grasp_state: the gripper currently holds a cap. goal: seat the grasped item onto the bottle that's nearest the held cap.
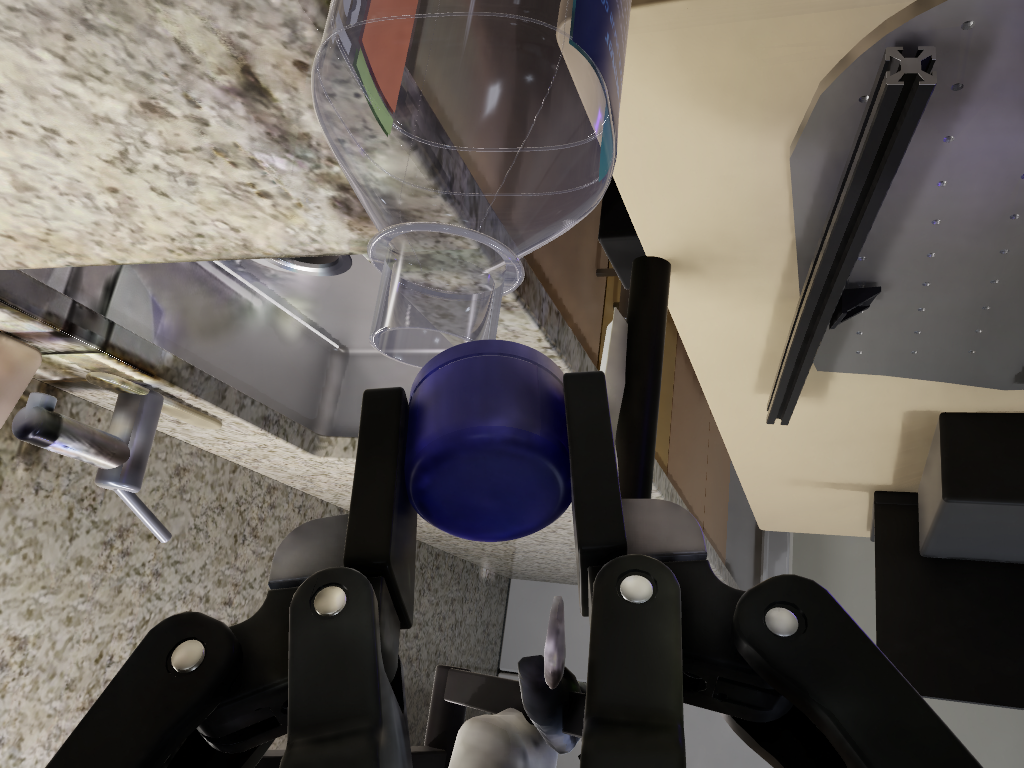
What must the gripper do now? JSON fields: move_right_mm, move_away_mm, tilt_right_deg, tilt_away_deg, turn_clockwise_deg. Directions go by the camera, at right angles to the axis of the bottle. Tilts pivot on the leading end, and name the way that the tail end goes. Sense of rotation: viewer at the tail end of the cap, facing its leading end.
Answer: {"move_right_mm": -13.2, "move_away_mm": 7.5, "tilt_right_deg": -4, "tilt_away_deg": 31, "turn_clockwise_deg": 0}
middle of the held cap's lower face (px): (490, 402)
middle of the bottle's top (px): (430, 350)
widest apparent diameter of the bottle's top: 125 px
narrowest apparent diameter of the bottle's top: 42 px
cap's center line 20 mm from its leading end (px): (491, 480)
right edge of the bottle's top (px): (493, 360)
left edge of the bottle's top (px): (368, 339)
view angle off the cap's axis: 42°
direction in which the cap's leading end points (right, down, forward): [-0.02, -0.66, 0.75]
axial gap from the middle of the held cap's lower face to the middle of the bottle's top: 0.011 m
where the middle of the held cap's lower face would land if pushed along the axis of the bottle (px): (498, 347)
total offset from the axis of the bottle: 0.015 m
